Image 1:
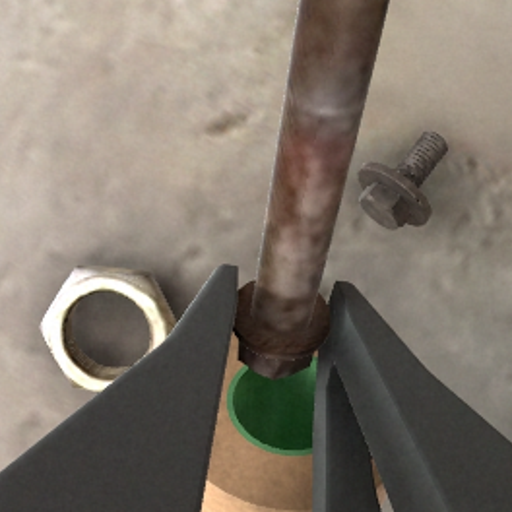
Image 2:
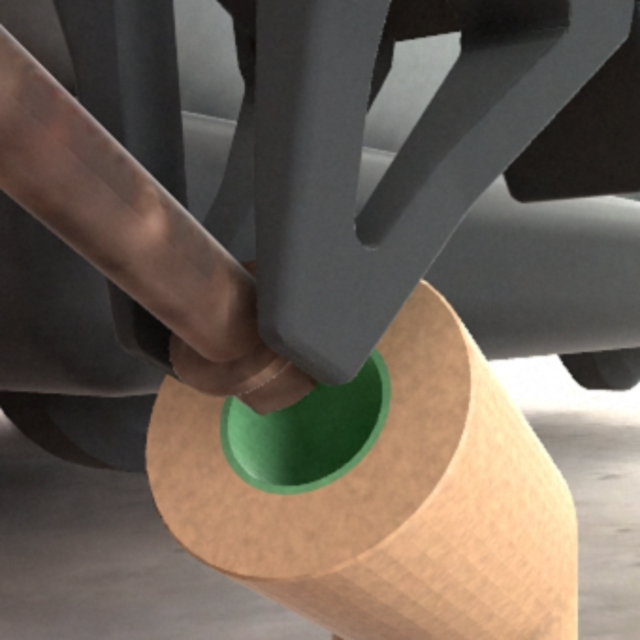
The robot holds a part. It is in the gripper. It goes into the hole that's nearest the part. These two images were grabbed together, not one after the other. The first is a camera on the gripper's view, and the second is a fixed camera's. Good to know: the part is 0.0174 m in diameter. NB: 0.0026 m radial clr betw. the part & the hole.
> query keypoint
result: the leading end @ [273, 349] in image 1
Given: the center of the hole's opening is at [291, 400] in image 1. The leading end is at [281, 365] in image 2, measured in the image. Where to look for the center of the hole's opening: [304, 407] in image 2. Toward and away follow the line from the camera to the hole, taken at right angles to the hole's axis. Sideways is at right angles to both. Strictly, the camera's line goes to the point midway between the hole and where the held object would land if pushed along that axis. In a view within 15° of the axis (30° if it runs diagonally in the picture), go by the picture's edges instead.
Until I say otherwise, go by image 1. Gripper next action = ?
Swing the part's tail end 4.0° to the left, pivoting on its leading end. Move the part 4 mm to the right. Then push it straight in.
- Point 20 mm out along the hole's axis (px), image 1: [300, 332]
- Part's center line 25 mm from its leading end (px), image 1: [294, 248]
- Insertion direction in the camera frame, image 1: [-0.04, 0.66, 0.75]
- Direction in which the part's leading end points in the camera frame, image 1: [-0.10, 0.63, 0.77]
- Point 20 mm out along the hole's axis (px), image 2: [226, 336]
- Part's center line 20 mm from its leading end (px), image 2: [180, 274]
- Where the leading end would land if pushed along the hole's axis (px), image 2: [331, 413]
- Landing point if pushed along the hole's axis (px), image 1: [269, 396]
